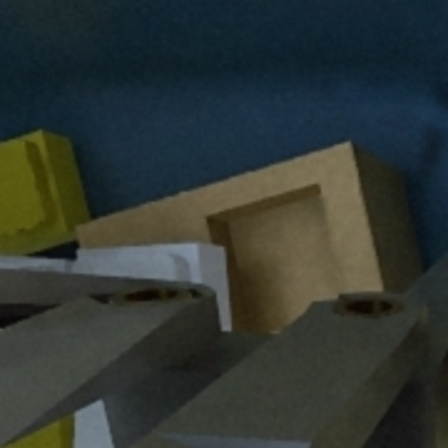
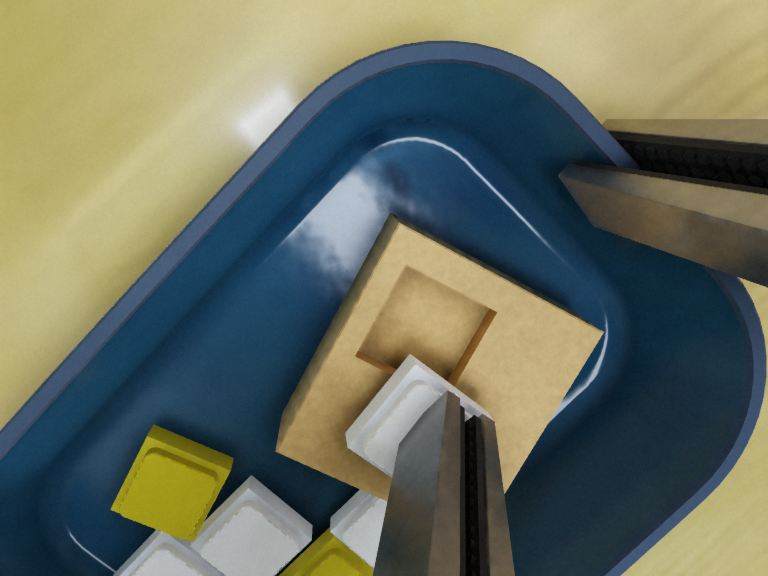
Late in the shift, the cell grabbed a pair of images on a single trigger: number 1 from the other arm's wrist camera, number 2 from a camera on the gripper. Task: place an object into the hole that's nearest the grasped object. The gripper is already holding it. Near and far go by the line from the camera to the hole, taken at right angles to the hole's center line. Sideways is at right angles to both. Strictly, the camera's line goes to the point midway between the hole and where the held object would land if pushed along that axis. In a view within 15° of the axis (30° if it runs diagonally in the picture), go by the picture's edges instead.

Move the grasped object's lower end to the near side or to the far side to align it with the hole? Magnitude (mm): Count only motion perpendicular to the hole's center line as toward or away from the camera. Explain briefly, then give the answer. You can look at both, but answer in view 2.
View 2: leading end at (416, 421), hole at (426, 334)
View 1: leading end at (172, 314), hole at (275, 263)
Let g be the gap along the axis, d the offset away from view 2's camera, and s the offset to the right in view 2
s ≈ -12.6 mm
In view 2 it looks 22.4 mm out along the axis: 0.32 g + 0.94 d + 0.09 s = 22.4
In view 1 it looks 21.3 mm out along the axis: 0.56 g + 0.26 d - 0.79 s = 21.3
Solving: g = 10.3 mm, d = 21.5 mm
Final answer: near side, 21.5 mm

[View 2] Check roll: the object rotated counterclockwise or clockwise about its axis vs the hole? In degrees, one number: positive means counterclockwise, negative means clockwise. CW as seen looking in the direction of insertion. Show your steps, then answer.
Across its leading end, its midline runs from (384, 460) to (449, 382)
Matched to the hole, that would run from (392, 464) to (441, 378)
So it's rolled about 10° clockwise
Final answer: -10
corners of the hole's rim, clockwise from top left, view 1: (205, 216), (319, 182), (348, 313), (234, 341)
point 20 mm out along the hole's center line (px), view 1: (220, 254)
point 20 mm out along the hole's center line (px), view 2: (436, 354)
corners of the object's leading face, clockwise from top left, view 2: (409, 353), (487, 411), (423, 487), (344, 433)
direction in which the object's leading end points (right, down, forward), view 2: [-0.12, -0.21, 0.97]
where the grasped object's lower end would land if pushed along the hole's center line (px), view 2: (412, 408)
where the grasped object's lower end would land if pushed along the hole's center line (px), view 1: (203, 315)
